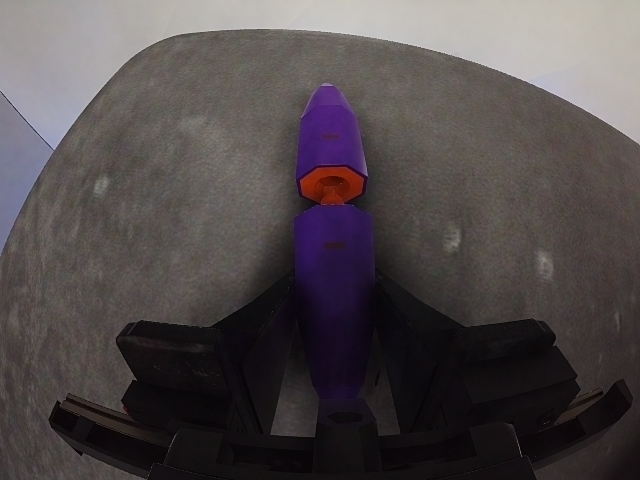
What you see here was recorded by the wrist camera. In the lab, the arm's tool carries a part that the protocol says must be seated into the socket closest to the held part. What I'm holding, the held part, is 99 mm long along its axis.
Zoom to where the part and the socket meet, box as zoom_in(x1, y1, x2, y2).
zoom_in(290, 150, 410, 270)
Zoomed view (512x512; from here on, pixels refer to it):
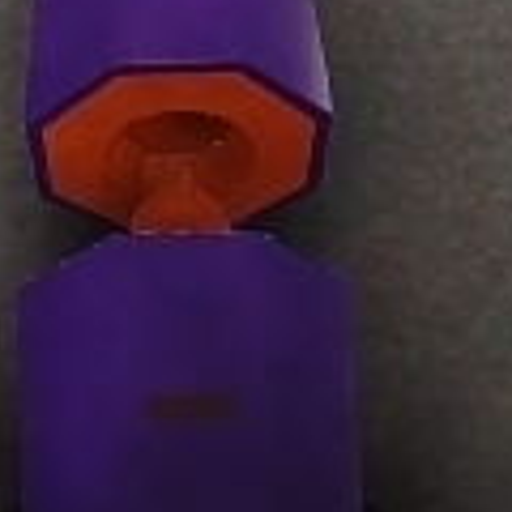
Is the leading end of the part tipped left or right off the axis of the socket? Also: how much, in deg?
0 degrees
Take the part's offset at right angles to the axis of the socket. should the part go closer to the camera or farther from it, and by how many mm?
closer to the camera, 2 mm
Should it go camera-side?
Yes.
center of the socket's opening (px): (179, 156)
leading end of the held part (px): (178, 195)
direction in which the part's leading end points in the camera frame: [-0.02, -0.91, 0.41]
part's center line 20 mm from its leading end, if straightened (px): (184, 355)
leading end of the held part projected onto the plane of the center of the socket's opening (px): (176, 164)
